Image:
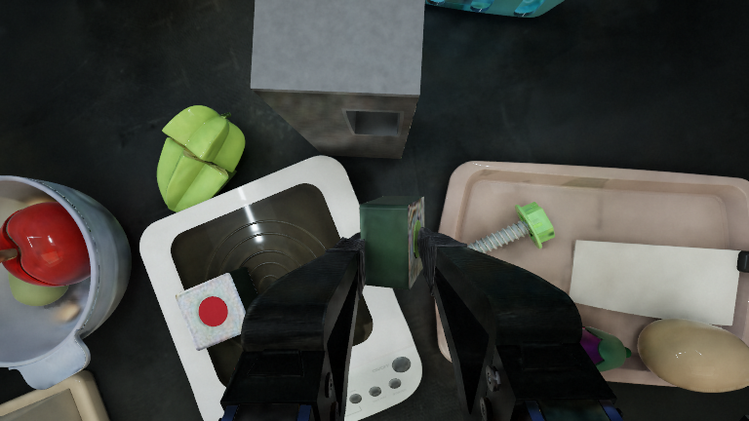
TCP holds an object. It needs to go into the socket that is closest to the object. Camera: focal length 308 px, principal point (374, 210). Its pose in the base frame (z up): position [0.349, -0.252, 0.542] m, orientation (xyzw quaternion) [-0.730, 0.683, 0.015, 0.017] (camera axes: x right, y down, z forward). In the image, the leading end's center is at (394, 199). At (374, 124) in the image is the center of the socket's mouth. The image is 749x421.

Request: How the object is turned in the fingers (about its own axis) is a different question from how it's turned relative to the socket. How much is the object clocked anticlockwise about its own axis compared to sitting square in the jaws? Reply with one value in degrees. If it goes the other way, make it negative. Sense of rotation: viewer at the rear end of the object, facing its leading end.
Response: +18

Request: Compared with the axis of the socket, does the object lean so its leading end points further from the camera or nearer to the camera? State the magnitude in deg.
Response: 9° nearer

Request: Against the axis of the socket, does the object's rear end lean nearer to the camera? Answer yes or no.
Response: No

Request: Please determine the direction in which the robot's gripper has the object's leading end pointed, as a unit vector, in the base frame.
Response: [0.98, 0.09, 0.15]

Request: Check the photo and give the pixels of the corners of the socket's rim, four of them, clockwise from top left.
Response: (344, 110), (401, 112), (397, 135), (354, 133)

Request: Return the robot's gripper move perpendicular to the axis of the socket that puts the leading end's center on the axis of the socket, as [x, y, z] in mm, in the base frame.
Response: [-0.1, 11.6, 0.2]

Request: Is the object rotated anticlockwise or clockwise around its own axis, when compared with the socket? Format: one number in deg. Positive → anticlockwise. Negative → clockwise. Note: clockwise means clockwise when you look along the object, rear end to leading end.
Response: +17

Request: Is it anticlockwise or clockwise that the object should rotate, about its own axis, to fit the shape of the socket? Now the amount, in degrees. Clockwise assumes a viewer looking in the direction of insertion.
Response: 17° clockwise

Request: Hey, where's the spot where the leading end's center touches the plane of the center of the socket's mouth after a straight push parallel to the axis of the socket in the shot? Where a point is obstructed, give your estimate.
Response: (398, 125)

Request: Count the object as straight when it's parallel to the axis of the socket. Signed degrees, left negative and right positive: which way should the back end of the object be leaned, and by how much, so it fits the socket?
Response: -5°

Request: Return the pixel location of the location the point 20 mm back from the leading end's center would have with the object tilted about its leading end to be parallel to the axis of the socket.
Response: (392, 241)

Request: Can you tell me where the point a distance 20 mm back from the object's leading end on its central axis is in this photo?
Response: (395, 240)

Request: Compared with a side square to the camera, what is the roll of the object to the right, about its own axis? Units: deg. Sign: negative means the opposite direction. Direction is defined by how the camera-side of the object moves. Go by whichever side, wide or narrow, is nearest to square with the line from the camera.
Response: -16

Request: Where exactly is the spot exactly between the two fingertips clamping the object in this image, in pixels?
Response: (392, 237)

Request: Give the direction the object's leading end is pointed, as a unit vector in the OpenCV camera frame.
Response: [-0.03, -0.99, -0.15]

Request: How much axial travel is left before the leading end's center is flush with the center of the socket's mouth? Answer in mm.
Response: 35.4 mm

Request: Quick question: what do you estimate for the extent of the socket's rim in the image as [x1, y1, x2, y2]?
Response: [344, 110, 401, 135]

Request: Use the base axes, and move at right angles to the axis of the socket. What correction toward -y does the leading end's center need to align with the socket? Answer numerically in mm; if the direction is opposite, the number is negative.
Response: -11.6

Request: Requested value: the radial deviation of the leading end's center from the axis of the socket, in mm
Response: 11.6
